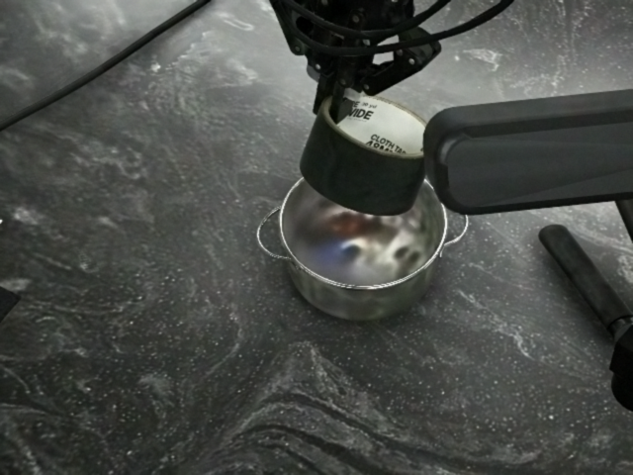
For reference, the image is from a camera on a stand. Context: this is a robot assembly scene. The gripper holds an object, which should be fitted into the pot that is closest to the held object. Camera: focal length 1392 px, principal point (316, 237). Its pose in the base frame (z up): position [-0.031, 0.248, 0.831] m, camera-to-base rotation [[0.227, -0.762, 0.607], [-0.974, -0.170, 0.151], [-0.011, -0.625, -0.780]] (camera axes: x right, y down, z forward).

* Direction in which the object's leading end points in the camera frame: [-0.30, 0.81, 0.51]
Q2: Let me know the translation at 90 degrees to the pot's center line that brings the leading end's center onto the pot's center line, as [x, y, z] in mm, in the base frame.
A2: [-13.8, -7.2, 0.0]
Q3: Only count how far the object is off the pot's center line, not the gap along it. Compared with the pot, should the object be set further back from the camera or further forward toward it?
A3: Further forward
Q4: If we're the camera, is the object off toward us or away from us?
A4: away from us
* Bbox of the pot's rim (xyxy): [282, 160, 443, 285]
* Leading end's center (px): (357, 181)
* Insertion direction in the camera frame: [0.01, 0.63, 0.78]
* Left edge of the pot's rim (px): (282, 218)
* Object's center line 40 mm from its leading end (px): (375, 133)
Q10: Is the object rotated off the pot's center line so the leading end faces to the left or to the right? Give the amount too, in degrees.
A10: Left, 18 deg
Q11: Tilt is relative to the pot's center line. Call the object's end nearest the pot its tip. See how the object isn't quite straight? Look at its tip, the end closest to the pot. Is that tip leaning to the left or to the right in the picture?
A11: Left
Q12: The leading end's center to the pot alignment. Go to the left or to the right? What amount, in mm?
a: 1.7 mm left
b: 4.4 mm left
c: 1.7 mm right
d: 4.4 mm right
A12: d
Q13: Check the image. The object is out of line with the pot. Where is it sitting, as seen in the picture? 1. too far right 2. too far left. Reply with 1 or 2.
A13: 2
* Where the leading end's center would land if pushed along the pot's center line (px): (357, 204)
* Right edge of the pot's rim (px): (443, 222)
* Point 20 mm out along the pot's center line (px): (363, 202)
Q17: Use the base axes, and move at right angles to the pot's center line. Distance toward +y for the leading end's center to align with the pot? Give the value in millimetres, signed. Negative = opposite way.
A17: -7.2
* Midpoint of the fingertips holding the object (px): (332, 111)
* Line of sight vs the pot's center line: 39 deg
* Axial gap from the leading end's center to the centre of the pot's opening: 26.0 mm
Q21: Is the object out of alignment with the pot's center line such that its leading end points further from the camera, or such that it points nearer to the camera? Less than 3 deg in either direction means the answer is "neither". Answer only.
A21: Nearer
